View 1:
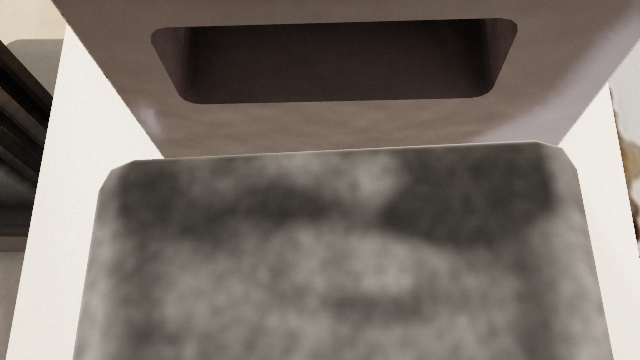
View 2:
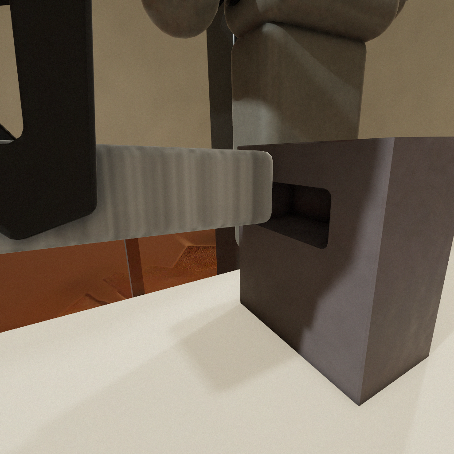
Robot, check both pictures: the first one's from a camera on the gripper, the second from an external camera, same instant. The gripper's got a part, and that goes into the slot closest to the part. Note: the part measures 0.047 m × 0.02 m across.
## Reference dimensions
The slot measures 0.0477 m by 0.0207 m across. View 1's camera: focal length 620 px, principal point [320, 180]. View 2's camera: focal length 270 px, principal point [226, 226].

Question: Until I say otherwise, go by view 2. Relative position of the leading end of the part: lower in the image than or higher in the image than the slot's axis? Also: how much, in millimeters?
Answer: higher, 11 mm
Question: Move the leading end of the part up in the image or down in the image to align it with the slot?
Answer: down
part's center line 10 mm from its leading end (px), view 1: [337, 269]
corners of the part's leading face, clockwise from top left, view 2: [205, 159], [276, 152], [274, 222], [206, 205]
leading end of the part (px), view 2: [233, 185]
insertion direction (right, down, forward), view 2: [0.87, -0.16, 0.46]
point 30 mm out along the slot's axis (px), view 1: [335, 276]
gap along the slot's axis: 22 mm
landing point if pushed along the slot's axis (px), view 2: [282, 180]
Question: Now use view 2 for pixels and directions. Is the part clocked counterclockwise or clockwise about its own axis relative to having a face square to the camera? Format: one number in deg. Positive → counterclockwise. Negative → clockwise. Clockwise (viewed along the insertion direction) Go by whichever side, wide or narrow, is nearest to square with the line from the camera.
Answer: -3
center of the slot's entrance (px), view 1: [333, 66]
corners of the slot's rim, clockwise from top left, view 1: [143, 28], [524, 17], [488, 97], [184, 104]
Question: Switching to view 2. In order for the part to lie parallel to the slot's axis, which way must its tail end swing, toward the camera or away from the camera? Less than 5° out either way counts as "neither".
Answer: neither
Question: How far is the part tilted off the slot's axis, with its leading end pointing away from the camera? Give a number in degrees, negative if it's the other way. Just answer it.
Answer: 1
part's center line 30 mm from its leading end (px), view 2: [146, 187]
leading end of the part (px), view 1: [335, 181]
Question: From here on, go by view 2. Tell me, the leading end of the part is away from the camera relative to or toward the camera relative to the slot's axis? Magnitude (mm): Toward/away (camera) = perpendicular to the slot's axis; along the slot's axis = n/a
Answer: toward, 3 mm
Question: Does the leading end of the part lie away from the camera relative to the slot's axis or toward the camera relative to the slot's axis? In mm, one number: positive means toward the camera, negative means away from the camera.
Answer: 3
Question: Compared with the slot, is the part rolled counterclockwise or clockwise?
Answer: counterclockwise
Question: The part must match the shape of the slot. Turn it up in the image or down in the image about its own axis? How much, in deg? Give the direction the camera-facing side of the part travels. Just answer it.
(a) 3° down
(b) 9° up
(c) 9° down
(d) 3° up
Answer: a
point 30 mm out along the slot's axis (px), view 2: [213, 220]
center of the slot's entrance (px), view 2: [281, 209]
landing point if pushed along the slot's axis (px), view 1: [333, 17]
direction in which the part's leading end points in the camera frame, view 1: [0.00, -0.91, 0.41]
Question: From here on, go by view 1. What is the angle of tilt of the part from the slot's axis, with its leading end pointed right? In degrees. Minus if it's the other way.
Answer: 0
